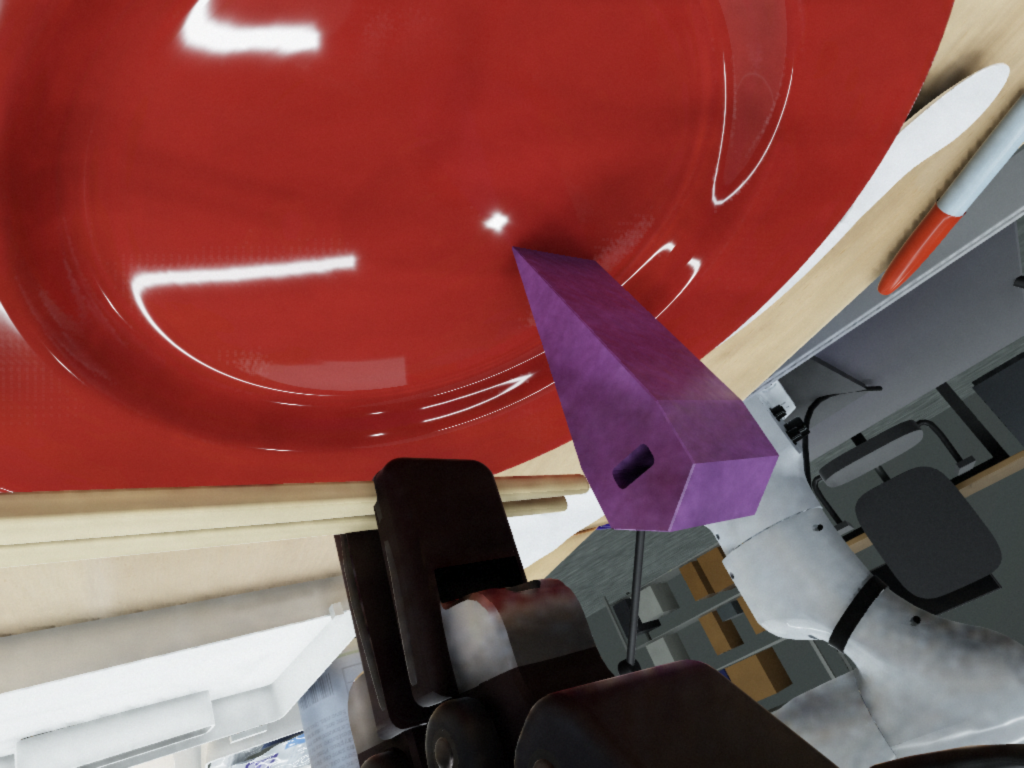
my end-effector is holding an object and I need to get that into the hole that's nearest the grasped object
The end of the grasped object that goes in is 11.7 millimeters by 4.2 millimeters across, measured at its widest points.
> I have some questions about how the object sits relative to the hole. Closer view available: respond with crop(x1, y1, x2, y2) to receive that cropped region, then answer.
crop(480, 370, 690, 580)
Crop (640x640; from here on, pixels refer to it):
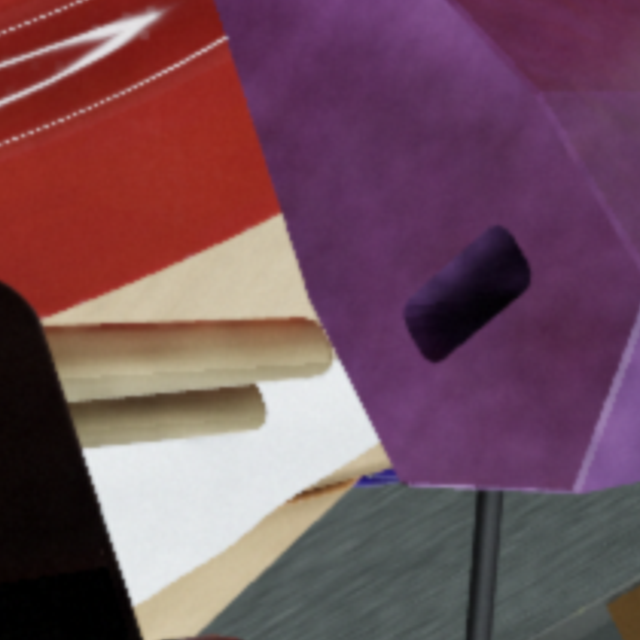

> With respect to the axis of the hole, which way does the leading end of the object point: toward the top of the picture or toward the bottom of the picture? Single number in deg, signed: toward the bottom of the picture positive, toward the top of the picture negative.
+2

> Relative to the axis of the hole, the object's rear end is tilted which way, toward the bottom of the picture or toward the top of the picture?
up

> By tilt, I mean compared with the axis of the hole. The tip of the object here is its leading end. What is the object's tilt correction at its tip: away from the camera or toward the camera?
The tip needs 2° toward the camera.

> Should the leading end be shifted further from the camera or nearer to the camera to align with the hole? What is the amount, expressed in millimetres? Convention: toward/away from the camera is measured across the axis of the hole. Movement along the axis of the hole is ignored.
2 mm nearer

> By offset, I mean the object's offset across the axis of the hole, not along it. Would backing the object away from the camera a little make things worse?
Yes
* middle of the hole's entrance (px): (465, 295)
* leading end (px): (281, 375)
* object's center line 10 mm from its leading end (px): (180, 382)
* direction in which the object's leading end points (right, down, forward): [0.75, 0.06, 0.65]
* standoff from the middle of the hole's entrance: 19 mm
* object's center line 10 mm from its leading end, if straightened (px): (178, 387)
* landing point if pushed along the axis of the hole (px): (450, 354)
